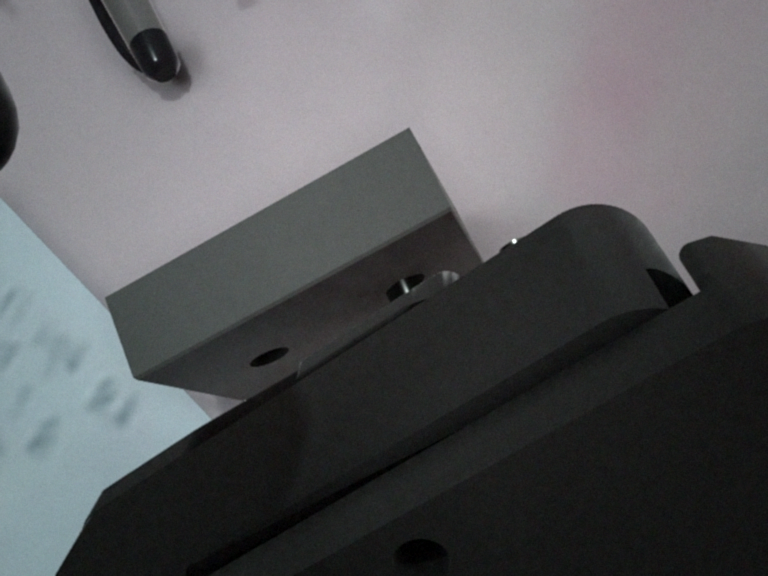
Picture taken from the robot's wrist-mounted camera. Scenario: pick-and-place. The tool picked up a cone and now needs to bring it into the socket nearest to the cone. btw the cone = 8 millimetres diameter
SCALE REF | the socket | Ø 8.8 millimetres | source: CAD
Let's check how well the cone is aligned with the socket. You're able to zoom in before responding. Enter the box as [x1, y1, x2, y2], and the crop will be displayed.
[360, 230, 460, 330]
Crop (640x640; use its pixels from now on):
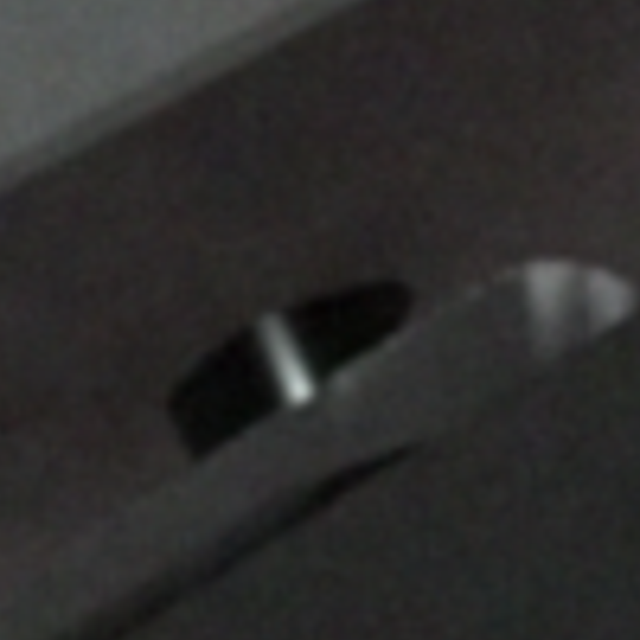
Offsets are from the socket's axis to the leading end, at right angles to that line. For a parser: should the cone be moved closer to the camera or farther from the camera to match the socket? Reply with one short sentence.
It should be moved farther from the camera.
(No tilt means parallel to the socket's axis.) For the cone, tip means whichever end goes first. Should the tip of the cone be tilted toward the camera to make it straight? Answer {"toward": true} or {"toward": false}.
{"toward": true}
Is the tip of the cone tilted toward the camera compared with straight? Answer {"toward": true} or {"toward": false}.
{"toward": false}
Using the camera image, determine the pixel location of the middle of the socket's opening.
[290, 352]
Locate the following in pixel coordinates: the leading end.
[281, 357]
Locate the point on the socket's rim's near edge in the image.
[272, 314]
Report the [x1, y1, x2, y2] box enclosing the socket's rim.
[164, 280, 415, 422]
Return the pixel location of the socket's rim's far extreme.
[308, 389]
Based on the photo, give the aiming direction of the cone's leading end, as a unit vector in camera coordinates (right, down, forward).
[-0.40, -0.82, 0.41]
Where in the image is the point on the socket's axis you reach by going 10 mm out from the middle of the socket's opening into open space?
[425, 628]
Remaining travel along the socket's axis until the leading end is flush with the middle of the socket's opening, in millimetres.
0.5 mm
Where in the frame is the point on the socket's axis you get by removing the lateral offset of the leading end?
[296, 365]
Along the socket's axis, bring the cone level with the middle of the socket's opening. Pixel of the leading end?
[274, 344]
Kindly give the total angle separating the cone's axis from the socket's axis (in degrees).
6°
